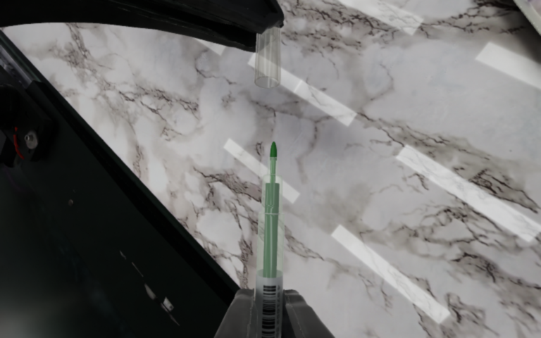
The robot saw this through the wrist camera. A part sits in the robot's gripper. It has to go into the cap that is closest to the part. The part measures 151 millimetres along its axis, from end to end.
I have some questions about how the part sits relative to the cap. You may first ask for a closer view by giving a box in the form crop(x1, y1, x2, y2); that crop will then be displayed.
crop(150, 40, 320, 210)
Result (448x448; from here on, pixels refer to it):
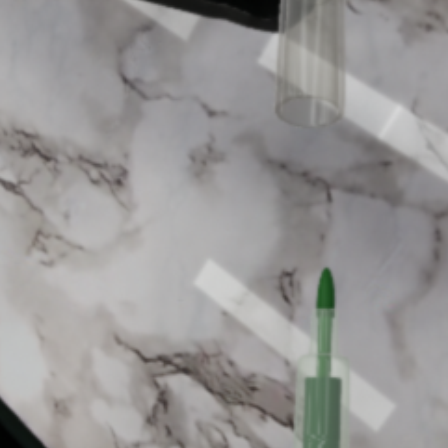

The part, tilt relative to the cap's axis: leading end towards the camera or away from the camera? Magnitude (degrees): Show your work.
If it were straight, the part would be seen about 77° from end-on
It's seen about 78° from end-on
Its back end leans 78 - 77 = 1° away from the camera, so its leading end points towards the camera
Answer: Towards, 1°

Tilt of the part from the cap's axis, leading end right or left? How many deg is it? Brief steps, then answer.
Leading end at [326, 267]
20 mm back along its center line: [322, 406]
If it were straight, that would be at [323, 406]
The difference has a component of 1.0 px left
At about 7.09 px/mm, that's 1.0 / 7.09 = 0.1 mm
Its back end leans asin(0.1 / 20) = 0° that way
Answer: 0°

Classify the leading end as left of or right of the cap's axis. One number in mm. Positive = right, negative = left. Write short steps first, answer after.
Leading end at [326, 267], cap at [309, 112]
Gap along the axis ≈ 23.2 mm
Pushed straight in, it lands at [330, 113]
Its miss has a component of 21.1 px right
Scale that way ≈ 6.75 px/mm
Offset = 21.1 / 6.75 = 3.1 mm
Answer: 3.1
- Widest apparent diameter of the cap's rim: 57 px
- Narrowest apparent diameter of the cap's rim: 27 px
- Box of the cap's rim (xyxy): [280, 98, 338, 125]
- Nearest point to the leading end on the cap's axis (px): [305, 266]
